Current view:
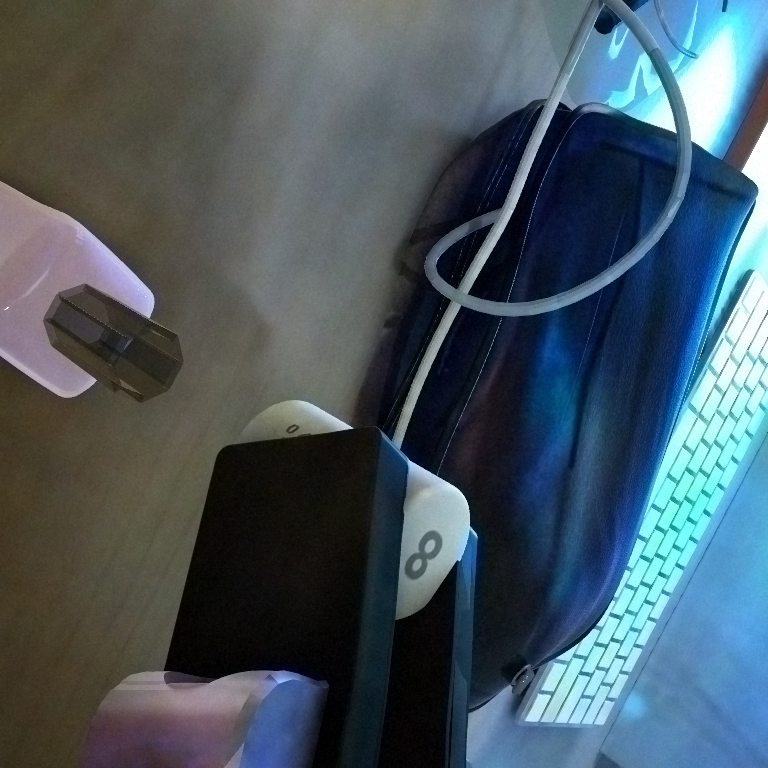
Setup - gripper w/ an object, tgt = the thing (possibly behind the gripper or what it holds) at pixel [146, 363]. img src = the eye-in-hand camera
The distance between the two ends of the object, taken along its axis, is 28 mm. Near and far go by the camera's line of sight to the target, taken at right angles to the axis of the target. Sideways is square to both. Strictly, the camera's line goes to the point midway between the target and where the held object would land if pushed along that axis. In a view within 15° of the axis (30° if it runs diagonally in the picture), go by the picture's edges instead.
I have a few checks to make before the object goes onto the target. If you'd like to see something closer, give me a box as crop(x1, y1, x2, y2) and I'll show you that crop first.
crop(90, 290, 520, 720)
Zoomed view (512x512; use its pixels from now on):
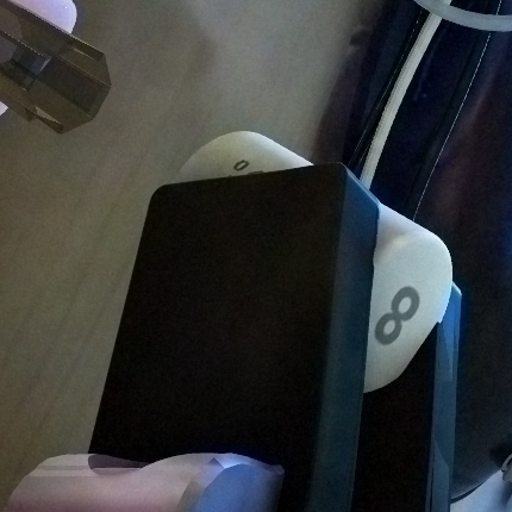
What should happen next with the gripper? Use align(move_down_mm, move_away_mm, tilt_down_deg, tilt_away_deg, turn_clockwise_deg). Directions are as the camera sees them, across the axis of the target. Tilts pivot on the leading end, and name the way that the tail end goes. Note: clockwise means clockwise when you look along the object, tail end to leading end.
align(-0.8, -3.2, 1, 1, 0)
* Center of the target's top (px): x=67, y=87
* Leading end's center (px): x=225, y=203
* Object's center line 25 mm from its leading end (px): x=378, y=304
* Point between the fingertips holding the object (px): x=324, y=241
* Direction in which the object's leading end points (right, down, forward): [-0.69, -0.33, 0.65]
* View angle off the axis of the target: 35.1°
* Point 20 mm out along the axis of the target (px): x=148, y=142
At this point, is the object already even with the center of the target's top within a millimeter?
No
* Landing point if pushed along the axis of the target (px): x=80, y=103
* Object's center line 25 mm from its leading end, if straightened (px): x=378, y=307
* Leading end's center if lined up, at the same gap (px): x=212, y=186
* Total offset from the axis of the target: 3 mm
